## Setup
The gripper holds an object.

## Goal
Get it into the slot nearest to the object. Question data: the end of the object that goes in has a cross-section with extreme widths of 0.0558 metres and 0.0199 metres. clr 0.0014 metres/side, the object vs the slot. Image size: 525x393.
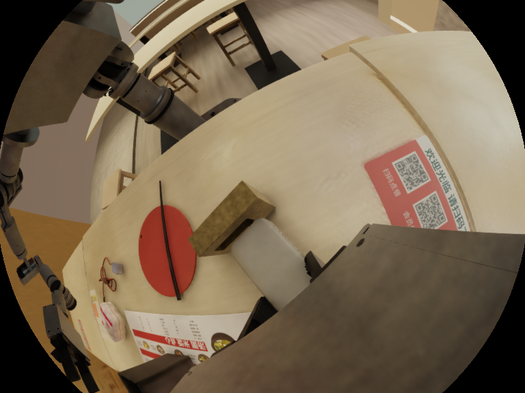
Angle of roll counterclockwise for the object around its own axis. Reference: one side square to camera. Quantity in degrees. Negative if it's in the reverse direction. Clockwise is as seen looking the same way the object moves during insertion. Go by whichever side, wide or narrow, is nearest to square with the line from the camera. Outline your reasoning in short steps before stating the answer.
Across its leading end, its midline runs from (234, 246) to (260, 218)
Square to the camera, that would run from (231, 245) to (262, 220)
So it's rolled about 16° counterclockwise
Answer: 16

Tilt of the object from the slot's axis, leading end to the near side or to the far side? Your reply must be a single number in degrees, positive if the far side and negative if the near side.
7
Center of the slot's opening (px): (234, 235)
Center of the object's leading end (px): (247, 233)
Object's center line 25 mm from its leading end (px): (261, 249)
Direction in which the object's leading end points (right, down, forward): [-0.62, -0.61, 0.50]
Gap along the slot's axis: 11.7 mm
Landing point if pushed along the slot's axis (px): (241, 225)
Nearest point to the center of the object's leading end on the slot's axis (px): (239, 243)
